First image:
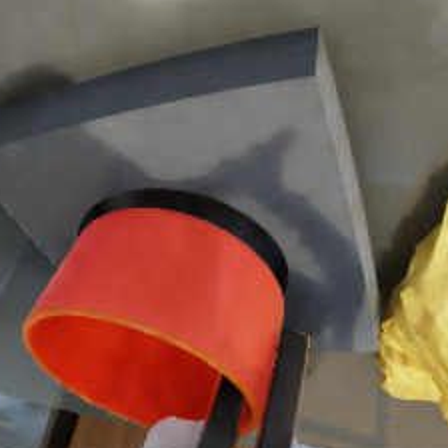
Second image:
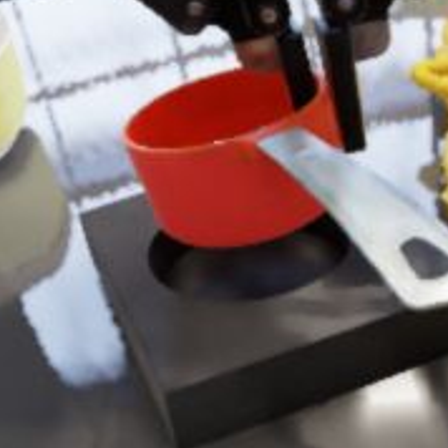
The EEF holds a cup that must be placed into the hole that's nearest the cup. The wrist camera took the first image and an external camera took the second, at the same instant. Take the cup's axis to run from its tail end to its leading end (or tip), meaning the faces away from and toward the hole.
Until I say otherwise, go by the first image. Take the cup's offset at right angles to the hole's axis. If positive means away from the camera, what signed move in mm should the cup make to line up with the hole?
+8 mm
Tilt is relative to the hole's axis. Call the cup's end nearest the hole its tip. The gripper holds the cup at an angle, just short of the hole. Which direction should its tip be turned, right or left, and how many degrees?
Left, 6 degrees
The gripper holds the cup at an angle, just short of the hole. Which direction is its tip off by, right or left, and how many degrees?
Right, 6 degrees
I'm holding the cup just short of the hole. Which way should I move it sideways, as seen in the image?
Left.
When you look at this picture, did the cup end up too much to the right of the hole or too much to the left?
right
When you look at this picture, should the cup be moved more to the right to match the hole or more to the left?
left
